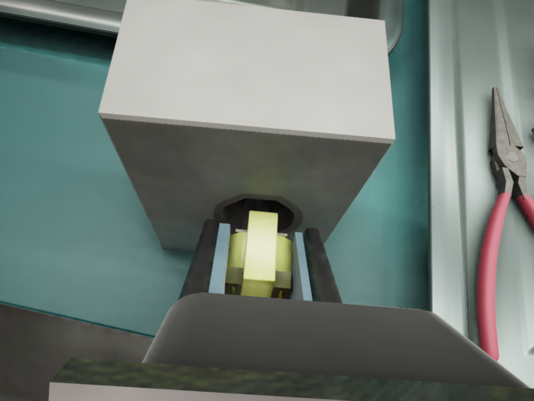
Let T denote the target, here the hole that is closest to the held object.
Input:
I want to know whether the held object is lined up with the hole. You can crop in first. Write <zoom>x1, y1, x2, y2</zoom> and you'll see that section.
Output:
<zoom>180, 120, 380, 320</zoom>
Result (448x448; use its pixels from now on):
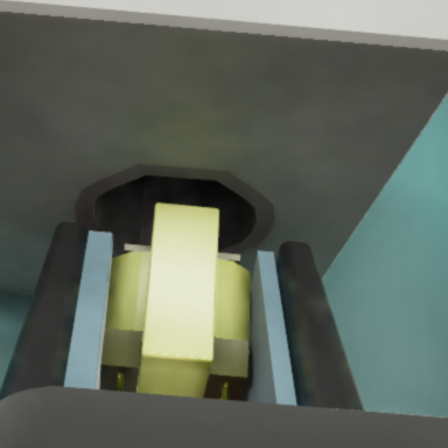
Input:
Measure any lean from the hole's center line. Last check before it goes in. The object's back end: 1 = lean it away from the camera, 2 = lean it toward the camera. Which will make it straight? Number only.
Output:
1
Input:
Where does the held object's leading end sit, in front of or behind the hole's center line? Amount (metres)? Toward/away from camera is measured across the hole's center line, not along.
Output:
0.0027 m in front
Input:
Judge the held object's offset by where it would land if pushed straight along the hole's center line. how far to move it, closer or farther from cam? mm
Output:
farther, 2.7 mm
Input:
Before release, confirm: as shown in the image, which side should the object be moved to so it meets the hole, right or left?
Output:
Left
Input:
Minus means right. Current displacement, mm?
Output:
-1.0 mm
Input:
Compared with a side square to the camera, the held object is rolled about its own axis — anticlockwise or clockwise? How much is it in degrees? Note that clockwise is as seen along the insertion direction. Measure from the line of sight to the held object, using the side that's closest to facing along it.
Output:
3° clockwise
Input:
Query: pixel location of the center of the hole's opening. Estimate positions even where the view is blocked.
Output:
(174,220)
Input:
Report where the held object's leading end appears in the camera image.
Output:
(179,255)
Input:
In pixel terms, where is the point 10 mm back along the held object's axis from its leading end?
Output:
(174,322)
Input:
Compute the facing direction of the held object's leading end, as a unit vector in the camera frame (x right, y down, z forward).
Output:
[0.05, -0.82, 0.57]
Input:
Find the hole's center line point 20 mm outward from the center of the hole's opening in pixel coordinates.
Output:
(165,362)
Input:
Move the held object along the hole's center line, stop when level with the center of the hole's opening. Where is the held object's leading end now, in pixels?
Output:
(181,213)
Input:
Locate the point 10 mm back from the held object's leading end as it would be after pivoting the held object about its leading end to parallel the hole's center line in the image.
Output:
(175,327)
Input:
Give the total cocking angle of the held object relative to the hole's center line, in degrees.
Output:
11
